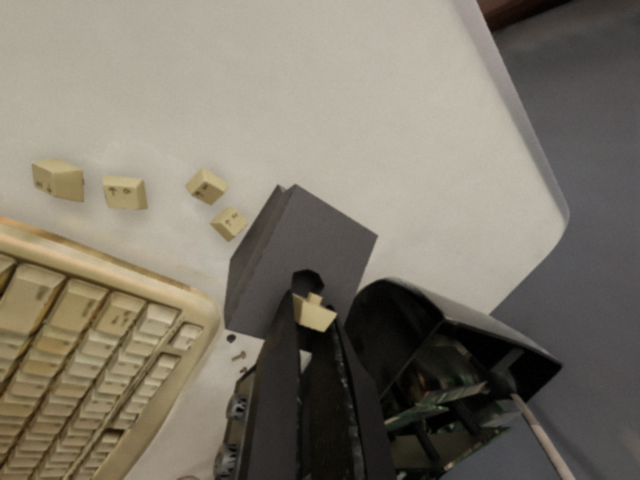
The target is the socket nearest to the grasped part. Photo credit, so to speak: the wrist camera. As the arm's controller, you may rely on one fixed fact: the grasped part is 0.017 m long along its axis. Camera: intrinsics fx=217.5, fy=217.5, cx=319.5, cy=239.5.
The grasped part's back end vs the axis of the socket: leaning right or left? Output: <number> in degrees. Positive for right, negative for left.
1
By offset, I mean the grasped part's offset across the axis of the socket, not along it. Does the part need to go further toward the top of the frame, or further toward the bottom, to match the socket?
Further toward the top
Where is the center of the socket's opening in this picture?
(307, 284)
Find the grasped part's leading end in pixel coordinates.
(303, 303)
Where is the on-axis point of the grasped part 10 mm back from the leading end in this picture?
(311, 309)
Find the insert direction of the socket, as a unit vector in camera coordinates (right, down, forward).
[-0.43, -0.01, 0.90]
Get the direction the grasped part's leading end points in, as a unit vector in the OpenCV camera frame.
[-0.44, 0.01, 0.90]
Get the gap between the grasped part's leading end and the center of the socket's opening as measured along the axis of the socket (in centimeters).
0.28
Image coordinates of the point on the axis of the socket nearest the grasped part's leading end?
(309, 285)
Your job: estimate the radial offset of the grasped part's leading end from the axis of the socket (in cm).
0.88
